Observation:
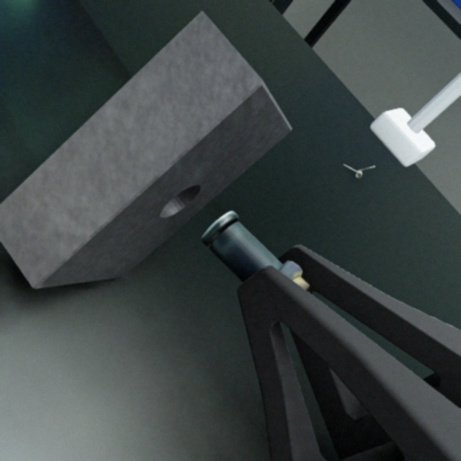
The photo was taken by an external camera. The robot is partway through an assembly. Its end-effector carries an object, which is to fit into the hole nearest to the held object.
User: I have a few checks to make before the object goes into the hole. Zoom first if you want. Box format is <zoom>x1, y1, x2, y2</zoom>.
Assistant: <zoom>120, 150, 300, 330</zoom>
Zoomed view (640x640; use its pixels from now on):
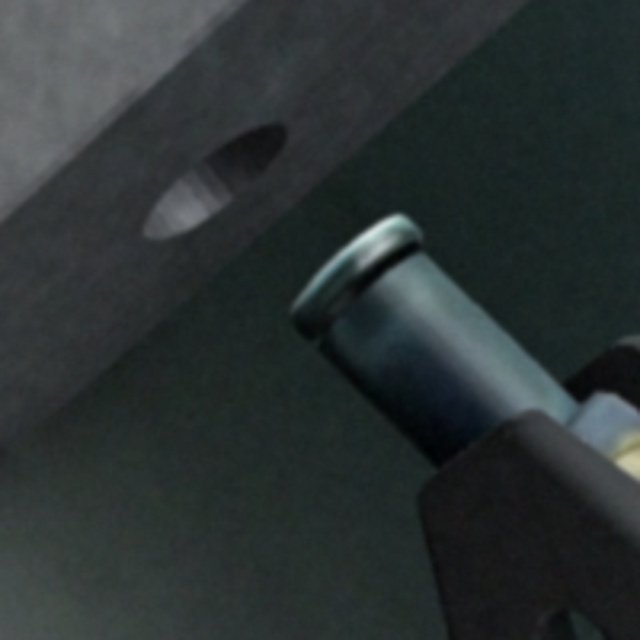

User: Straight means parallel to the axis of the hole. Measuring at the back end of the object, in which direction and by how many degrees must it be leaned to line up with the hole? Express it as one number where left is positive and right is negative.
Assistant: +4.6°

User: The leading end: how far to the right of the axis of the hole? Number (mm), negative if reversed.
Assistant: +4.4

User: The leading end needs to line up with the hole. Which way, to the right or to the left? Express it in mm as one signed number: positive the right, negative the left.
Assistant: -4.4

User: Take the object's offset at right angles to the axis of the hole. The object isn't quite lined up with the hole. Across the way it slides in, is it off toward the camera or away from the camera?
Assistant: away

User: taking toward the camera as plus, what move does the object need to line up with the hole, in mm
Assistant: +2.3 mm

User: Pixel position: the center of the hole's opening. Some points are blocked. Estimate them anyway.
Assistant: (216, 182)

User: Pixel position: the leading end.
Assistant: (346, 268)

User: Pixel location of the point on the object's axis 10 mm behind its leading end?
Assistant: (421, 348)

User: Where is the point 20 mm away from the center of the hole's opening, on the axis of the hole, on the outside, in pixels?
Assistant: (351, 354)

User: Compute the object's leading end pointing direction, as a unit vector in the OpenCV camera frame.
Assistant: [-0.67, -0.72, 0.18]

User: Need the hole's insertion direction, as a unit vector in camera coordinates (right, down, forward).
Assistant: [-0.61, -0.77, 0.18]

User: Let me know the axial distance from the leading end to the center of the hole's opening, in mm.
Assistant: 13.1

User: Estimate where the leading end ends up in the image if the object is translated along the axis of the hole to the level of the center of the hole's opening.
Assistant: (259, 158)

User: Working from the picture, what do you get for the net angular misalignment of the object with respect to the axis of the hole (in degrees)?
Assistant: 4.6
